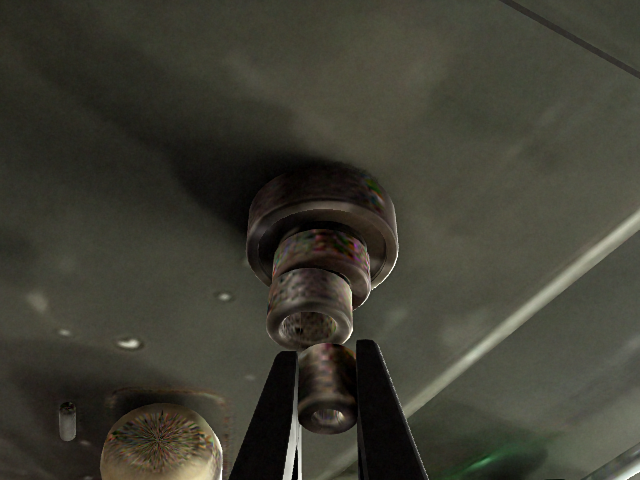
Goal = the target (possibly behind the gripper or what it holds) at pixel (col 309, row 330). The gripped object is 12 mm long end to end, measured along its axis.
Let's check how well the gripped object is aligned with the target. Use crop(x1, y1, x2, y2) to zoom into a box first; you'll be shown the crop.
crop(230, 250, 440, 460)
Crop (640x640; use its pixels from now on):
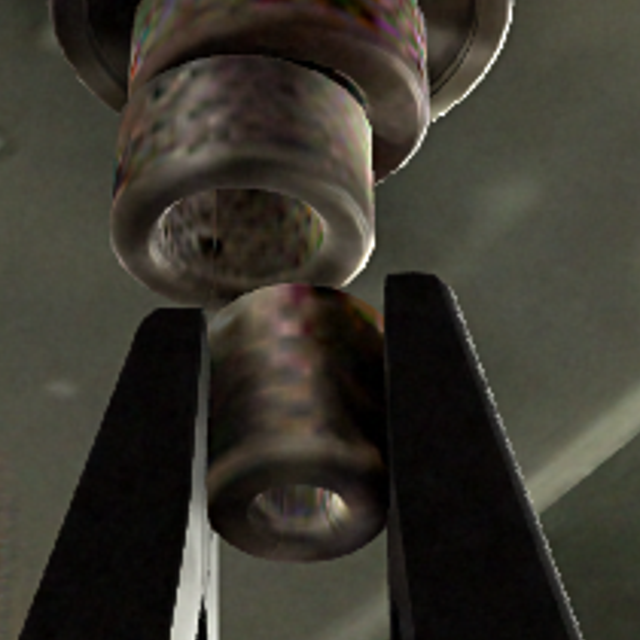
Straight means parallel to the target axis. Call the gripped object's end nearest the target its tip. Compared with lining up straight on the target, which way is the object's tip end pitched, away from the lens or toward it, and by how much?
Away from the lens, 3°
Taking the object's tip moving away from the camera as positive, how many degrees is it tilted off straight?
3°
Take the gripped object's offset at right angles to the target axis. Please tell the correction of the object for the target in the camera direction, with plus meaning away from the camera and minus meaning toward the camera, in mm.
-2 mm
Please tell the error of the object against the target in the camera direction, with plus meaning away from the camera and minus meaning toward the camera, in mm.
+2 mm
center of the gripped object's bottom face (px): (298, 334)
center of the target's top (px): (242, 246)
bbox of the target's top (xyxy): [108, 164, 374, 323]
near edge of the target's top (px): (241, 162)
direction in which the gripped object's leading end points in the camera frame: [0.00, -0.69, 0.72]
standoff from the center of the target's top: 5 mm
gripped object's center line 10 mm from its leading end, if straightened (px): (299, 484)
